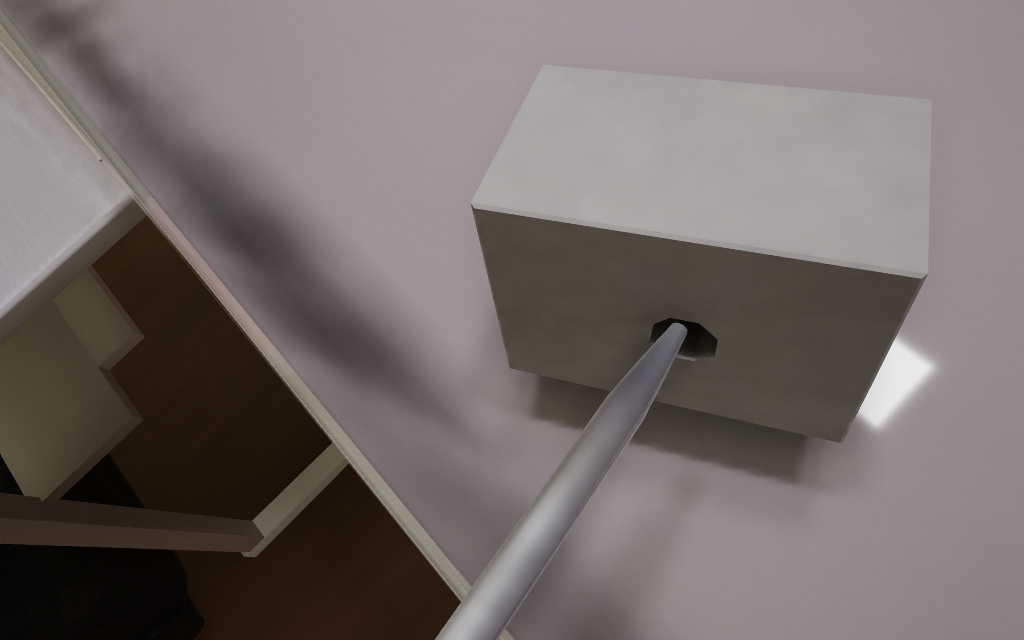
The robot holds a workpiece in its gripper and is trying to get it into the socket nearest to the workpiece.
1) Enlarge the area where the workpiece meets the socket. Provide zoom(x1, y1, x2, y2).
zoom(510, 170, 850, 510)
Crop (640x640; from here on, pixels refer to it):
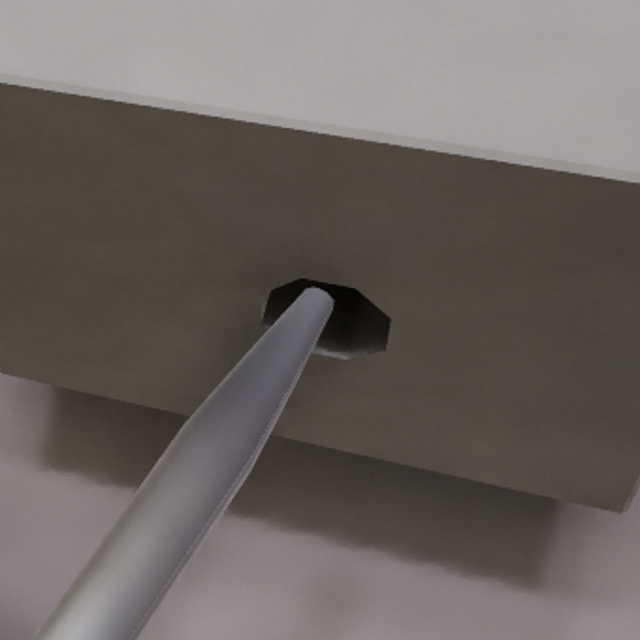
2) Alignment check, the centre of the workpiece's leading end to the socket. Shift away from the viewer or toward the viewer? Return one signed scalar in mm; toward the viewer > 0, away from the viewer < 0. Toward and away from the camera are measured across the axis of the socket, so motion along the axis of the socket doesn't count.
-9.4
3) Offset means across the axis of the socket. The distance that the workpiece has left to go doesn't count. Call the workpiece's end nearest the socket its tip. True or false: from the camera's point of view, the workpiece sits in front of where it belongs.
True
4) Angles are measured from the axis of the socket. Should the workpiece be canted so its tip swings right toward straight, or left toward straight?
Left
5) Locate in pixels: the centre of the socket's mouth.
(324, 322)
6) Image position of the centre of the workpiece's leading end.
(321, 295)
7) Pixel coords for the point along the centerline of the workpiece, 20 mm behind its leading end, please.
(203, 469)
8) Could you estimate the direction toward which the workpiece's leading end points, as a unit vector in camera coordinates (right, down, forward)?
[0.57, -0.68, 0.45]
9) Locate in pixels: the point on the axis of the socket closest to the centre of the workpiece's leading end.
(315, 356)
